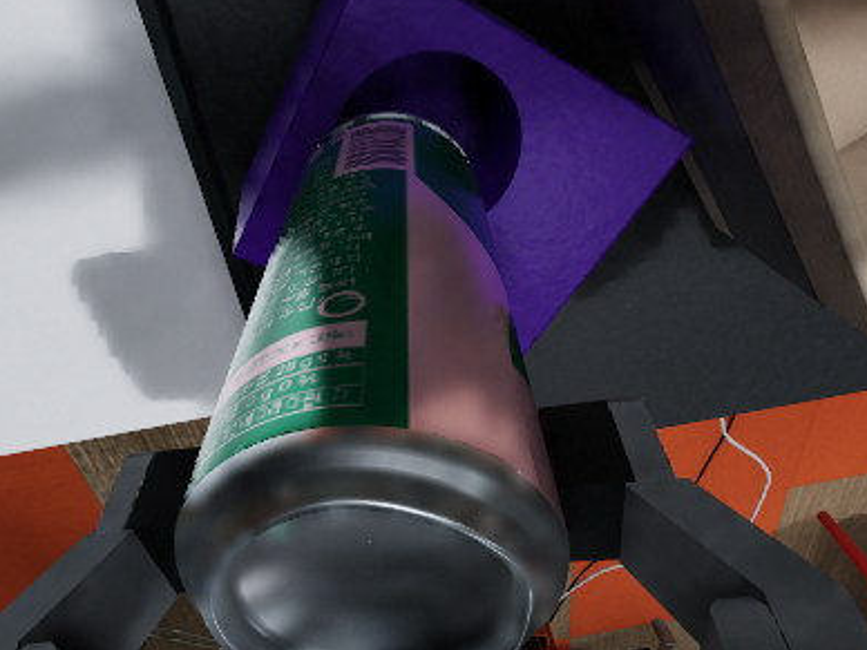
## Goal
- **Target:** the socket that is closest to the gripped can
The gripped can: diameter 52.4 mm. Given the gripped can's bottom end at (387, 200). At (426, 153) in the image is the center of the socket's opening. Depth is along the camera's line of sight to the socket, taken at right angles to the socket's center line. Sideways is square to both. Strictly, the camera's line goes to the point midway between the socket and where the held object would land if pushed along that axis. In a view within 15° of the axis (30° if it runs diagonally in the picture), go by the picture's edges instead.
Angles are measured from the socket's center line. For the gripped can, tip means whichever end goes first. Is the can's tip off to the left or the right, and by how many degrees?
The right, 7°
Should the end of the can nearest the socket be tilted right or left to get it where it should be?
left
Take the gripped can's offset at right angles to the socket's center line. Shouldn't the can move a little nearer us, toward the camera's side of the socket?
Yes
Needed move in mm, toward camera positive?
6 mm
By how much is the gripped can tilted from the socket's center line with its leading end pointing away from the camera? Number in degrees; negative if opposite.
4
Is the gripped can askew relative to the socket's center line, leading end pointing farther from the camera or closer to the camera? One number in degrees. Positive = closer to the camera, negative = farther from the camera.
-4
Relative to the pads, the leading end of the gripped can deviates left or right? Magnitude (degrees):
0°
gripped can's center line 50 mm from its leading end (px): (383, 285)
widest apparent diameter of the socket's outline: 199 px
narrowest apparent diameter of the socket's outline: 181 px
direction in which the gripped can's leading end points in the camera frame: [0.06, -0.57, 0.82]
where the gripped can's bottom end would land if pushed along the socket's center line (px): (385, 193)
